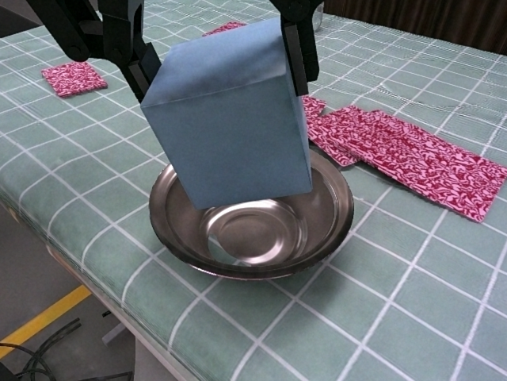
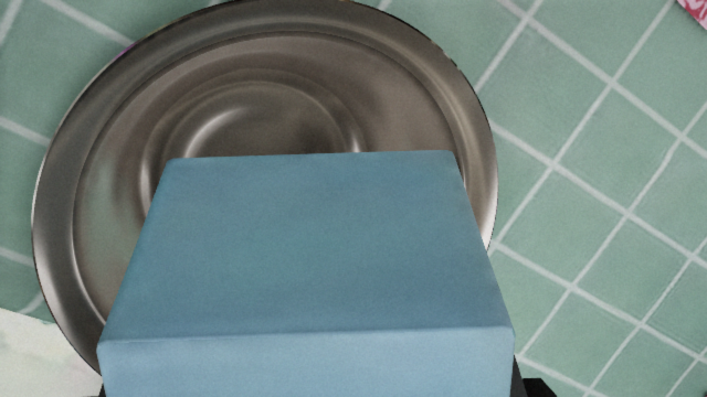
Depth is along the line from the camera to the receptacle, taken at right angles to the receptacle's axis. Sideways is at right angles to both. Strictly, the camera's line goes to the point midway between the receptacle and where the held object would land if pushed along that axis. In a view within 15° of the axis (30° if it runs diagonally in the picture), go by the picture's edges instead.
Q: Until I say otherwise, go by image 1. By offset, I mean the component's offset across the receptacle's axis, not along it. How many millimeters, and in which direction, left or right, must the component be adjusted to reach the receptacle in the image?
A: 1.8 mm, left

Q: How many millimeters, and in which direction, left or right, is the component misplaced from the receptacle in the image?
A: 1.8 mm, right

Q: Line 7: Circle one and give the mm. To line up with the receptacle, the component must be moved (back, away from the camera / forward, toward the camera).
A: Forward, toward the camera, 0.6 mm

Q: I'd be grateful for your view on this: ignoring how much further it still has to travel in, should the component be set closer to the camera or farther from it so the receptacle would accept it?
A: closer

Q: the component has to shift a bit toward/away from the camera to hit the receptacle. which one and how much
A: toward, 0.6 mm

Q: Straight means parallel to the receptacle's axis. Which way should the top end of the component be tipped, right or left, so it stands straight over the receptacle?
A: It should be tipped right.

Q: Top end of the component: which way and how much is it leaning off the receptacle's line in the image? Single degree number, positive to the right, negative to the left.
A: -16°
